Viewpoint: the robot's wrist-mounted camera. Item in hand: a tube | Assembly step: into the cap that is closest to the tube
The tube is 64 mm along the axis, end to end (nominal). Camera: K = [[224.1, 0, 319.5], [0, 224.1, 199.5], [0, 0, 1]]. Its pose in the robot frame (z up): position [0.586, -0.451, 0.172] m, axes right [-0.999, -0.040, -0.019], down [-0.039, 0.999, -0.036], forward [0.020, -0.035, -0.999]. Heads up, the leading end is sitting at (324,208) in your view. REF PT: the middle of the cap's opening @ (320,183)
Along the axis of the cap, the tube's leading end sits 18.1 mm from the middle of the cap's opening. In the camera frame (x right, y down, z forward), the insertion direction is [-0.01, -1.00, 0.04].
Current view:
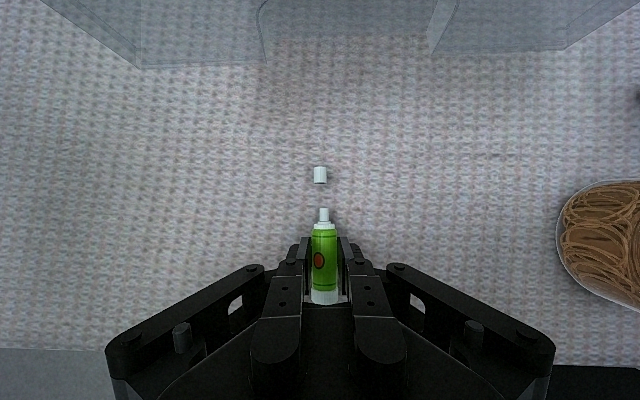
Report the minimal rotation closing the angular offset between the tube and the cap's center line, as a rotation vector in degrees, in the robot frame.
[0, 0, 0]

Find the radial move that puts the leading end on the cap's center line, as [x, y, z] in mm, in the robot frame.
[2.6, 0.1, -1.6]

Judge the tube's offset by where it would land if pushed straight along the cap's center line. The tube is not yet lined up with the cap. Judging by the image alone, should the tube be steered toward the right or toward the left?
Toward the left

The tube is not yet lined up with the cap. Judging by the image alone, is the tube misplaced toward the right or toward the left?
Toward the right

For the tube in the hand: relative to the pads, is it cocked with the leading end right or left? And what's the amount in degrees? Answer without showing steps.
0 degrees

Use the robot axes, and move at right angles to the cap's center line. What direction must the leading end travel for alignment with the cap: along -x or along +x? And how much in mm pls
2.6 mm +x

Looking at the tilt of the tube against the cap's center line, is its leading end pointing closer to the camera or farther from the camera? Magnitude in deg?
0 degrees

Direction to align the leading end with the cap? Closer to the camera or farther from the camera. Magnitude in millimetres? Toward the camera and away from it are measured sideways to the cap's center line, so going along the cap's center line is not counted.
Hard to tell from this view: somewhere between 20.0 mm closer and 7.0 mm farther. A closer look or another angle would help.
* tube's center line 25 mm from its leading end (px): (324,243)
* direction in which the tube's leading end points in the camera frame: [-0.01, -1.00, 0.04]
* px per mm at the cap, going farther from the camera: 0.2
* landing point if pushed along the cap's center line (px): (323,182)
